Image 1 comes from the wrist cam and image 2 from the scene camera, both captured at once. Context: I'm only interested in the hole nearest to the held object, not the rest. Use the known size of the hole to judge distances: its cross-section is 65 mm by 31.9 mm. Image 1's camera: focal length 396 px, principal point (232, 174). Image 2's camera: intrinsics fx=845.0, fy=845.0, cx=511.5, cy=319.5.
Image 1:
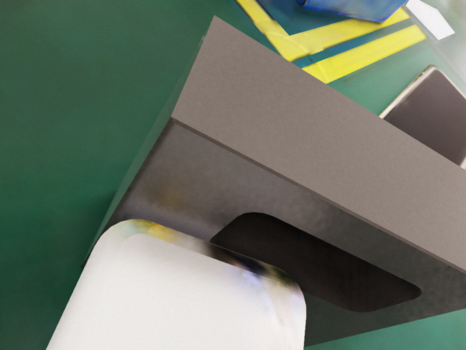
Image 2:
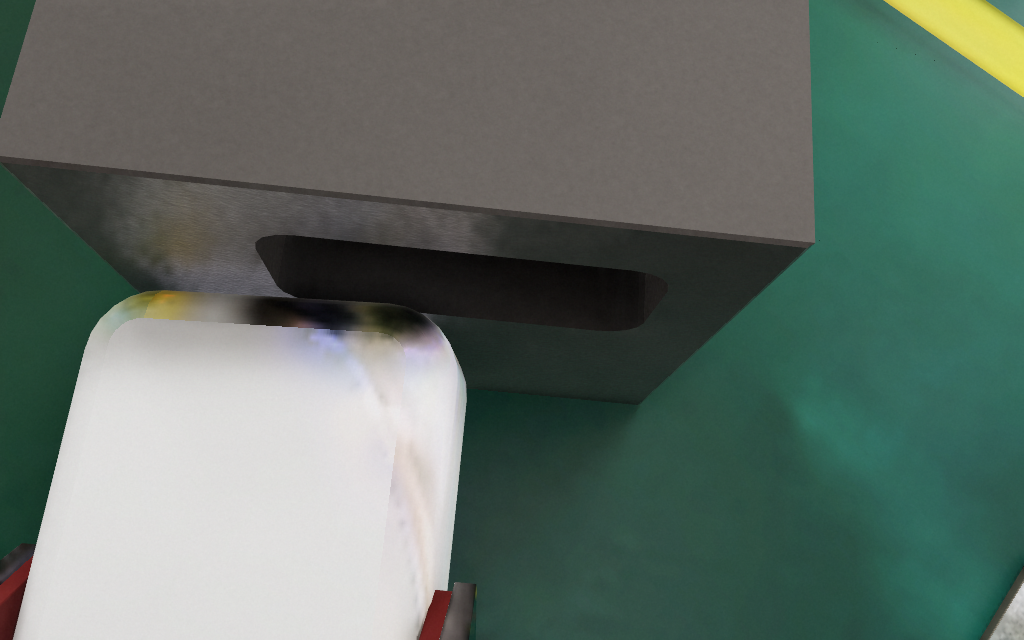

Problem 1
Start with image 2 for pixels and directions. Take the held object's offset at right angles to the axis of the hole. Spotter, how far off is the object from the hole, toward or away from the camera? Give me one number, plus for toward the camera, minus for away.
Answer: -19.8 mm
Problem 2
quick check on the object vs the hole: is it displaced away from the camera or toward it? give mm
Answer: away from the camera, 19.8 mm
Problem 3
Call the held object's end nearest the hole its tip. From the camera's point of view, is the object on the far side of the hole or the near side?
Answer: The far side
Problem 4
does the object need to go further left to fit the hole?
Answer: no
